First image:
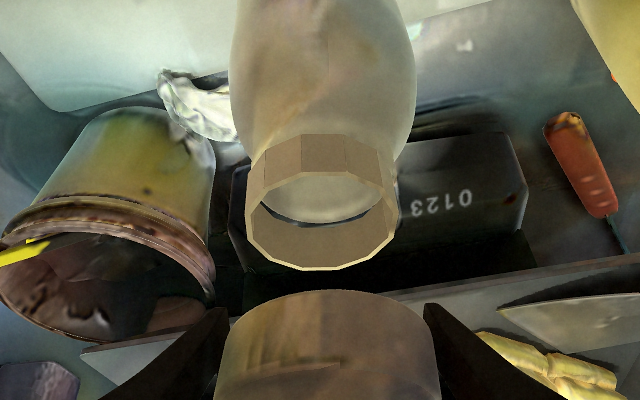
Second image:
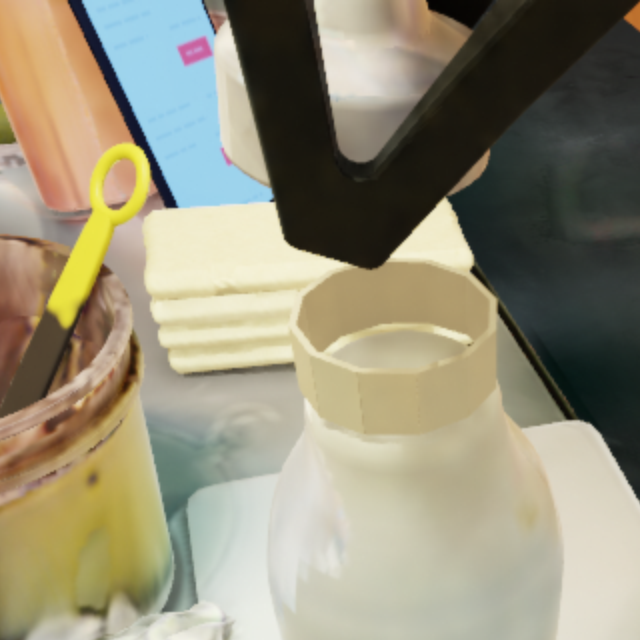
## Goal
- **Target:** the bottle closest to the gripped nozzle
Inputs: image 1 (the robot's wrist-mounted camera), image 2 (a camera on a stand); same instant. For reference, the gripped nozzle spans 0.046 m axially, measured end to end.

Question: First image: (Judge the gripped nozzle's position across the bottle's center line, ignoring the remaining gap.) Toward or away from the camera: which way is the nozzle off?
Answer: Away from the camera
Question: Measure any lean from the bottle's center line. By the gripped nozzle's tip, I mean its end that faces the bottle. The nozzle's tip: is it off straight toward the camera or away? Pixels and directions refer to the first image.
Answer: Away, by 5.3°.
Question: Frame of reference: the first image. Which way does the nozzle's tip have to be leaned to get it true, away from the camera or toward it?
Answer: Toward
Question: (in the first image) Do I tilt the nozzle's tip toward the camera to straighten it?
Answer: Yes.
